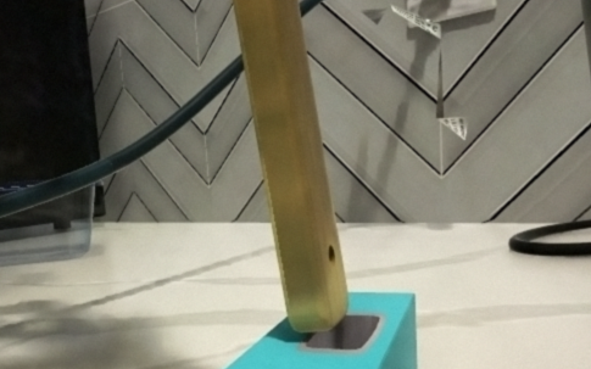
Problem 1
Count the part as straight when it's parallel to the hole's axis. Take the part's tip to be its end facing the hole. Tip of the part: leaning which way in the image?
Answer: Right
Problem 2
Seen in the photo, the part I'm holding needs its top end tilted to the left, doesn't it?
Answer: No
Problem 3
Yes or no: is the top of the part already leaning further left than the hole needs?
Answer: yes
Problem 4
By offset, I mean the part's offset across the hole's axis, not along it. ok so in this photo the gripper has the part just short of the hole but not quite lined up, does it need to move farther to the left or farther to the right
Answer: farther to the right
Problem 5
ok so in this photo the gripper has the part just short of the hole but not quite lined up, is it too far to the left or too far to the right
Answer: too far to the left
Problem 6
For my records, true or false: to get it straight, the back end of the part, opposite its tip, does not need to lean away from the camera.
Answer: True
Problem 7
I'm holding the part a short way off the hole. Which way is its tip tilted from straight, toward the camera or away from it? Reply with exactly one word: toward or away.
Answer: toward
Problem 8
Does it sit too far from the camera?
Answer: Yes.
